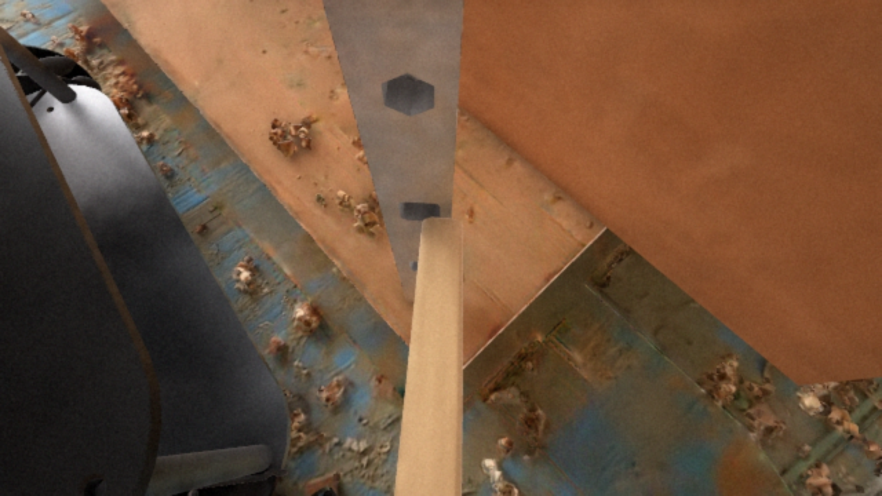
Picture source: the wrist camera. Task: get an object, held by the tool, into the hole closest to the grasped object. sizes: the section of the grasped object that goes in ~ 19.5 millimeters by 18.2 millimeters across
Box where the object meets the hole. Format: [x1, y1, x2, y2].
[340, 160, 530, 350]
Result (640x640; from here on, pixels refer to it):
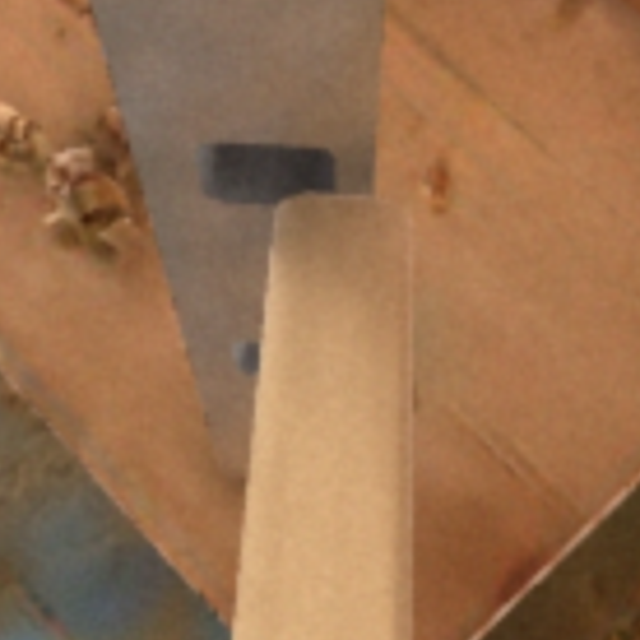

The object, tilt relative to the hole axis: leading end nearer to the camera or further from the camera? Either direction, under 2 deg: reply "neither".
further

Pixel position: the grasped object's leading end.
(341, 237)

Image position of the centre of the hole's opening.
(267, 176)

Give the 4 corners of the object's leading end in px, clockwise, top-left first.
(283, 185), (409, 196), (397, 286), (277, 276)

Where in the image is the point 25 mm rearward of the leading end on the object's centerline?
(335, 355)

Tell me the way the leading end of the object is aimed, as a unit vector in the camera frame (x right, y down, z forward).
[0.03, -0.65, 0.76]

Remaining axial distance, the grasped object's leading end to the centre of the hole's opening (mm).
9.2 mm

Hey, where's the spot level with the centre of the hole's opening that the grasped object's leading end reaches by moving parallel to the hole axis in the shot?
(345, 180)

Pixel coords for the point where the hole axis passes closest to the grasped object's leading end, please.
(262, 232)
